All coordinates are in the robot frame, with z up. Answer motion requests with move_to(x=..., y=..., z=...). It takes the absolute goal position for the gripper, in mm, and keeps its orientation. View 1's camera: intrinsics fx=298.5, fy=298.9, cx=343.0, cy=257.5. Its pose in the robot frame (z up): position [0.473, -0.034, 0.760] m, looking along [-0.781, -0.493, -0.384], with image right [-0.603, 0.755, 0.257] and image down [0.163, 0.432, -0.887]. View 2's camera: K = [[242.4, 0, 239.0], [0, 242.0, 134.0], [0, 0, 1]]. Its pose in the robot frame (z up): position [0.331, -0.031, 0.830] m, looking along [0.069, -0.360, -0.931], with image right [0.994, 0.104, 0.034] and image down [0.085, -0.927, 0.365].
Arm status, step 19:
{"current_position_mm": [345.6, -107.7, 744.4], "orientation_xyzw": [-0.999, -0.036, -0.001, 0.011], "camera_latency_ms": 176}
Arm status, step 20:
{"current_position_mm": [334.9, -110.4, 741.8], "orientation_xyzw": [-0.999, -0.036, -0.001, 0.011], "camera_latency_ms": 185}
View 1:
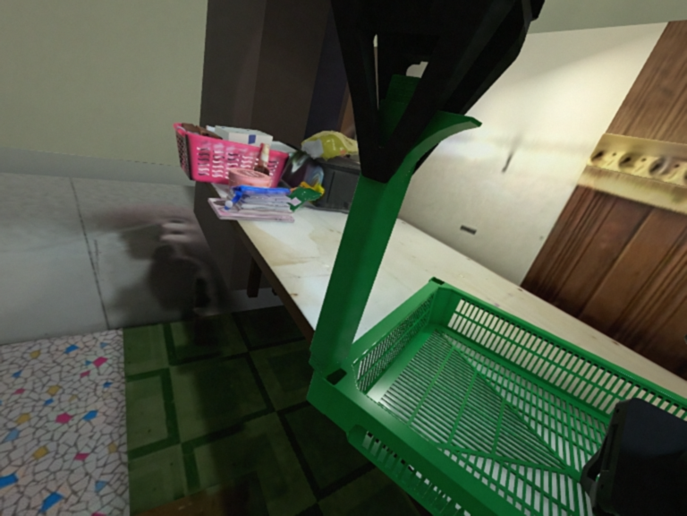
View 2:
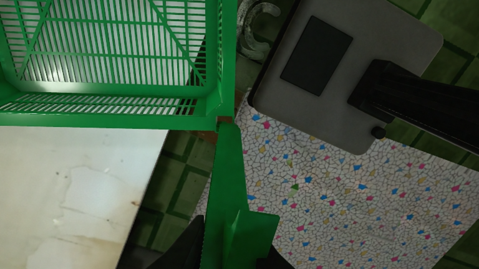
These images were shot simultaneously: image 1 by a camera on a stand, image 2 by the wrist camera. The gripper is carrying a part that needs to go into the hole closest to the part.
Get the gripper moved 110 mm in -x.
move_to(x=224.9, y=-110.4, z=741.8)
